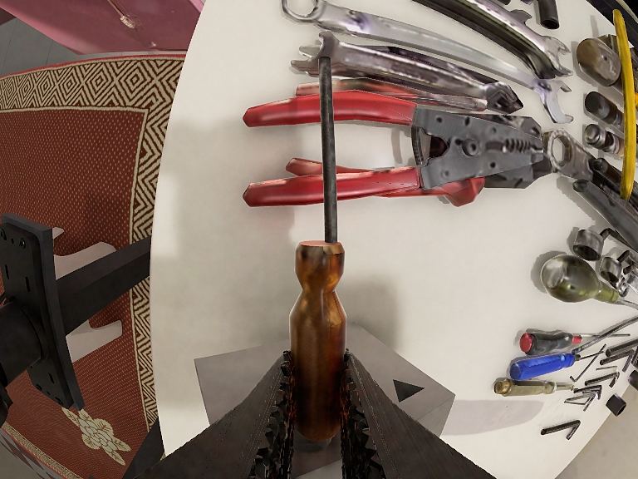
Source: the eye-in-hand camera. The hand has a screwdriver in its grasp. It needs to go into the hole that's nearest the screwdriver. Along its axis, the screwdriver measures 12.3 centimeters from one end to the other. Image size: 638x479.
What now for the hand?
Swing the screwdriver's rear end 6.3° nearer to the camera, pivoting on its leading end. Move the screwdriver 4 mm to the left. Then push it straight in.

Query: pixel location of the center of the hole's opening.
(307, 433)

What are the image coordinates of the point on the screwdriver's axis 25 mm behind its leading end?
(318, 373)

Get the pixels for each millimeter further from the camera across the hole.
2.0

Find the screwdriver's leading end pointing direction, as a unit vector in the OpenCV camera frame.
[-0.01, 0.99, 0.12]

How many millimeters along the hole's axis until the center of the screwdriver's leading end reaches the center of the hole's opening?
4 mm

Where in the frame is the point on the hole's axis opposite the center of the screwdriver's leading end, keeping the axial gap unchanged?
(306, 427)

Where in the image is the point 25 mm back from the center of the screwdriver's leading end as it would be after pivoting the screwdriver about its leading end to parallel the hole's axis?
(317, 378)

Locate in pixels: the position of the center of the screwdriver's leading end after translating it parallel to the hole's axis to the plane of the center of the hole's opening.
(317, 433)
